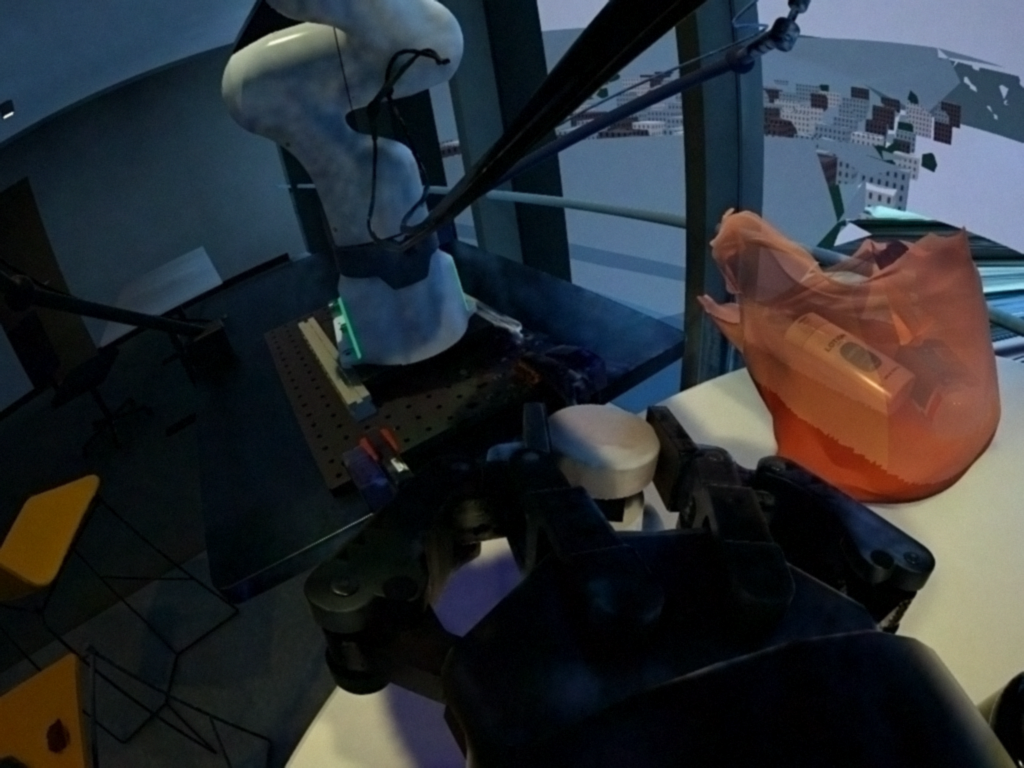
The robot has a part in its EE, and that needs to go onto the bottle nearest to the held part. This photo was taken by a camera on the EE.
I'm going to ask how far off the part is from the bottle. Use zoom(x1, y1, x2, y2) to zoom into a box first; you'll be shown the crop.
zoom(520, 380, 720, 580)
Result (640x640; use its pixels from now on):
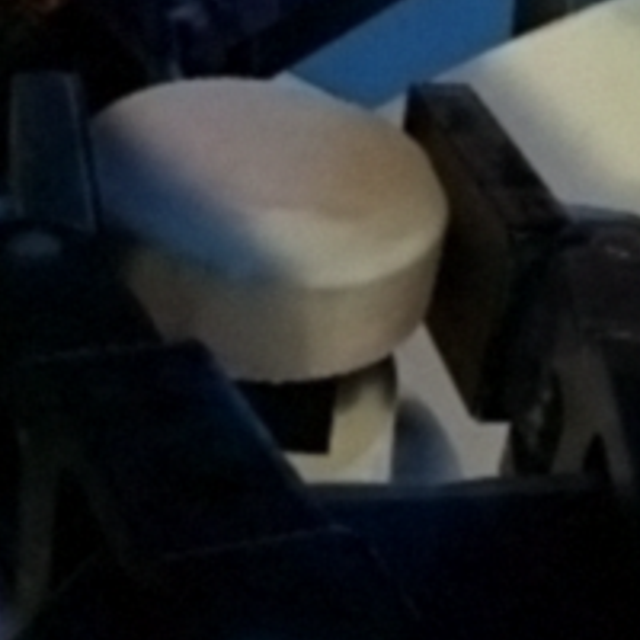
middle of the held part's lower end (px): (247, 264)
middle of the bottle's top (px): (245, 376)
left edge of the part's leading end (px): (62, 245)
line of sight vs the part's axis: 55°
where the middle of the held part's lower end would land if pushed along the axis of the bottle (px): (249, 366)
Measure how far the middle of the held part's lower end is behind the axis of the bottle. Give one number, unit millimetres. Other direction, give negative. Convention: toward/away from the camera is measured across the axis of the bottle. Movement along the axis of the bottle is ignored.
1.6
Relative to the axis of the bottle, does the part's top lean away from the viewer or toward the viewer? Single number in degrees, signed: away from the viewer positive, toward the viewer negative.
9
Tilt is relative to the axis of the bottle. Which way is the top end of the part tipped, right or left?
It's tipped right.
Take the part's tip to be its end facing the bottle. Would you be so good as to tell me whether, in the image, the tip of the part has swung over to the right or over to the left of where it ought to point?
It has swung 9° over to the left.
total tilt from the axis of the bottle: 13°
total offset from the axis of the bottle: 1.7 mm
